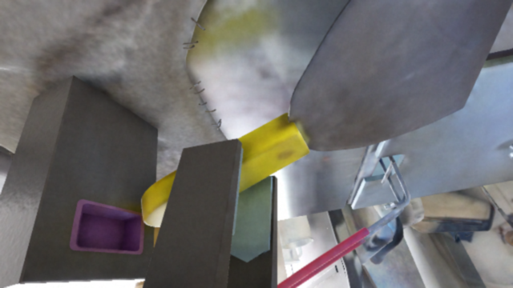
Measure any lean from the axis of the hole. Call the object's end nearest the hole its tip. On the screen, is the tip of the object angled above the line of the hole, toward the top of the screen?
No
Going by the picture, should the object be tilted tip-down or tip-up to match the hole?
tip-up
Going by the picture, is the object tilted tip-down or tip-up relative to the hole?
tip-down
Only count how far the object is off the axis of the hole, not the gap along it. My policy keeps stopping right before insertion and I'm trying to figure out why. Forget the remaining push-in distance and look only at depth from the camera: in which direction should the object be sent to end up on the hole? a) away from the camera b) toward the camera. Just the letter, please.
b
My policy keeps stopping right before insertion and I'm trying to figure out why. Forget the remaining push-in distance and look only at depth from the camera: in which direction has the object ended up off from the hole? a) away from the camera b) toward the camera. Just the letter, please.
a
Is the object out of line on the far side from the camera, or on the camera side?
On the far side from the camera, 22.9 mm.
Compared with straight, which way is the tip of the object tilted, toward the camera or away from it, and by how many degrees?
Toward the camera, 6°
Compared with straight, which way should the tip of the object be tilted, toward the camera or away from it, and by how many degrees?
Away from the camera, 6°
